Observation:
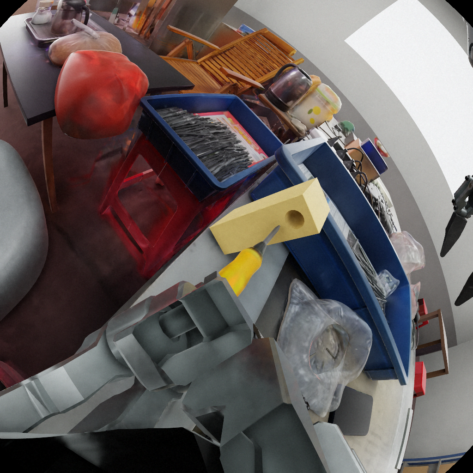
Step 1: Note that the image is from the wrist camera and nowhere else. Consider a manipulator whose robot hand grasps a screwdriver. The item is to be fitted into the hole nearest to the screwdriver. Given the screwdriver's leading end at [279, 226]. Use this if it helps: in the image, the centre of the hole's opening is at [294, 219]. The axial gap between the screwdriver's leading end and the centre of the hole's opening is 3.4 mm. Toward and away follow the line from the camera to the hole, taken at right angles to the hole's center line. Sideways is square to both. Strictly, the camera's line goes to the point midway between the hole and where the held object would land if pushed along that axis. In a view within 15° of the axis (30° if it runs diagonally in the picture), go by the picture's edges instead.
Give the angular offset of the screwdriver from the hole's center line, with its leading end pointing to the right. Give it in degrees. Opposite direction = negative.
0

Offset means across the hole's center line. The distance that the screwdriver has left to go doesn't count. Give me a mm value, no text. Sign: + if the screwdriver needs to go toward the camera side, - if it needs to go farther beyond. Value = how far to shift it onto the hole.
10.0
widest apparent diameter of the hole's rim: 21 px
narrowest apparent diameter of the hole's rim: 18 px
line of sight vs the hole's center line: 31°
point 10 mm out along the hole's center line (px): [289, 225]
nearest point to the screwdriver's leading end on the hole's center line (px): [292, 221]
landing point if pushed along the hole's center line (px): [281, 223]
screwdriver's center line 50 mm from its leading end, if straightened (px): [244, 266]
